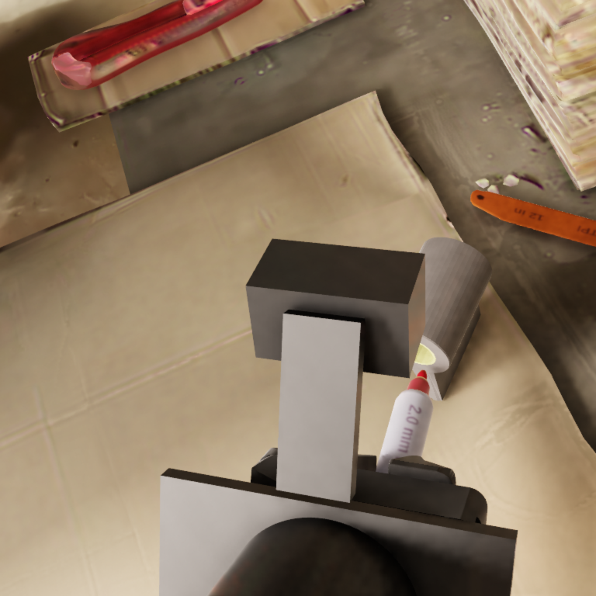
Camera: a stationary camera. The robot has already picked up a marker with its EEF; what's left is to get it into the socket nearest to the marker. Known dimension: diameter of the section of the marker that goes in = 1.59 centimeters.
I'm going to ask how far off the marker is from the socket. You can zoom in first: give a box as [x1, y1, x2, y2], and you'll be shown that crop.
[320, 300, 510, 490]
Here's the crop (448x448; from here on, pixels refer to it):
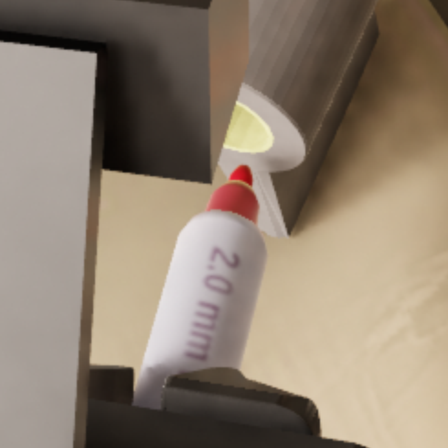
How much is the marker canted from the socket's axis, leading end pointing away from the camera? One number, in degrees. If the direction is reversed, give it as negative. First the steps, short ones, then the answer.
If it were straight, the marker would be seen about 66° from end-on
It's seen about 48° from end-on
Its tail end leans 66 - 48 = 18° toward the camera, so its leading end points away from the camera
Final answer: 18
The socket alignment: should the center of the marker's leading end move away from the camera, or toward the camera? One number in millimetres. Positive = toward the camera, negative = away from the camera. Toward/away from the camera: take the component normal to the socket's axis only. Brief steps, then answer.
Leading end at [244, 167], socket at [220, 120]
Gap along the axis ≈ 3.3 mm
Pushed straight in, it lands at [251, 152]
Its miss has a component of 15.5 px away from the camera
Scale that way ≈ 2.32 px/mm
Offset = 15.5 / 2.32 = 6.7 mm
Final answer: 6.7
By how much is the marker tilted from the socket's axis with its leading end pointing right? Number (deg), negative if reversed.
-7
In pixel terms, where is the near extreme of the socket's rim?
[229, 99]
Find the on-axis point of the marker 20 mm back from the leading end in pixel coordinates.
[222, 249]
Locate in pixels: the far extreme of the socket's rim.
[211, 139]
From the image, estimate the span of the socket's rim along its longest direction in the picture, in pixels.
103 px
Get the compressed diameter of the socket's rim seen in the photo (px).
43 px
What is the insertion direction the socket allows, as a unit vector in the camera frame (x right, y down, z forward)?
[0.45, -0.79, 0.42]
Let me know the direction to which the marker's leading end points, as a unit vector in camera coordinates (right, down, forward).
[0.28, -0.67, 0.69]
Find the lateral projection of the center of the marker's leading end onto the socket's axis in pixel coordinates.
[213, 135]
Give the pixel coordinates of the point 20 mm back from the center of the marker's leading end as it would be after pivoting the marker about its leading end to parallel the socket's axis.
[200, 260]
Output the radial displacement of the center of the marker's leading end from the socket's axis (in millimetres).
10.1 mm
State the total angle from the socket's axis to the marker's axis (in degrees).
20°
